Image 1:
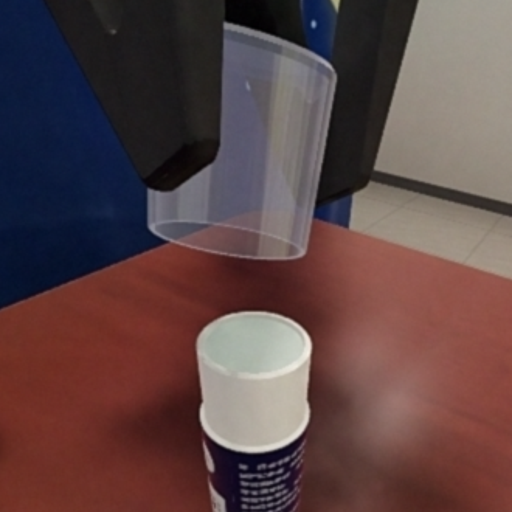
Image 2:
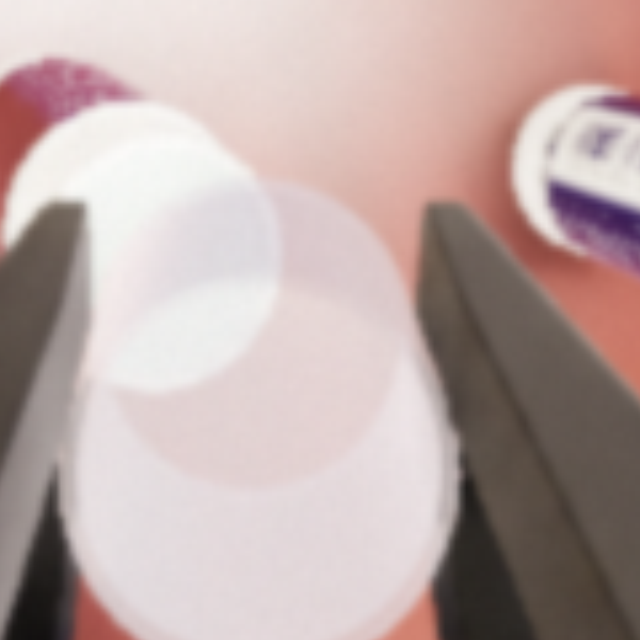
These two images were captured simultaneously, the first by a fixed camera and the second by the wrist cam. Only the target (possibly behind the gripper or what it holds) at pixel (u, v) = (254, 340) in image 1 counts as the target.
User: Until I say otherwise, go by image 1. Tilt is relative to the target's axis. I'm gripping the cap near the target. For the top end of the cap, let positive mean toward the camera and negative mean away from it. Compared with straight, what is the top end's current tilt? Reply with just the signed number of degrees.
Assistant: -12.1
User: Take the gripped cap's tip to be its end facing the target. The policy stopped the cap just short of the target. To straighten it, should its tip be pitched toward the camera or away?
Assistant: Its tip should be pitched away from the camera.
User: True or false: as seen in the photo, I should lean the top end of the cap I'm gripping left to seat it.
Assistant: True
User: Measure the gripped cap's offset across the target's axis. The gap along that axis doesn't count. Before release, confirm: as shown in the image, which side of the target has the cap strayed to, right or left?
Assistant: Left
